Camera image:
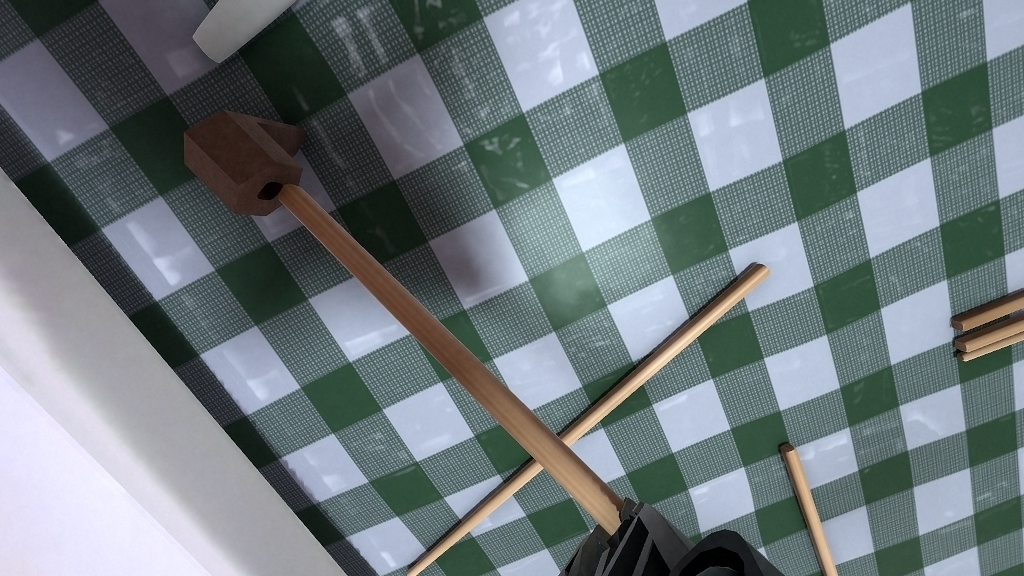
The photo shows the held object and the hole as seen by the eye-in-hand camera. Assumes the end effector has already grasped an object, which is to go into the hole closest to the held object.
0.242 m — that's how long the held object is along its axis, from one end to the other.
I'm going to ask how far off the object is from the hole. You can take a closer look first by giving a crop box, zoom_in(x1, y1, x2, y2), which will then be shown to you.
zoom_in(200, 140, 350, 290)
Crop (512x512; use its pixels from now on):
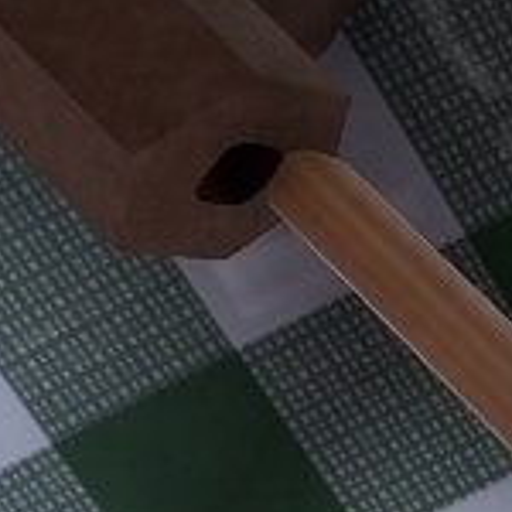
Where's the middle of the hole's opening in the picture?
(240, 174)
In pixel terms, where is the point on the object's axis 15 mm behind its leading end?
(406, 280)
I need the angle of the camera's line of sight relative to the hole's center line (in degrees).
59
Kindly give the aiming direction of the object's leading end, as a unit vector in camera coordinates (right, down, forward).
[-0.73, -0.63, 0.28]
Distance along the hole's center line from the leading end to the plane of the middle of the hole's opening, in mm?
3.7 mm
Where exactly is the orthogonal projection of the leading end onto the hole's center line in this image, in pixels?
(271, 205)
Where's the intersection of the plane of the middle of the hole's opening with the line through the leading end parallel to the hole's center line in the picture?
(271, 147)
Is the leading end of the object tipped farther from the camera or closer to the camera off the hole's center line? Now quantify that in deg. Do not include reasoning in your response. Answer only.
16° farther
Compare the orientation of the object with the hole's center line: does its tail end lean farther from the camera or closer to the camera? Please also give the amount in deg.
16° closer
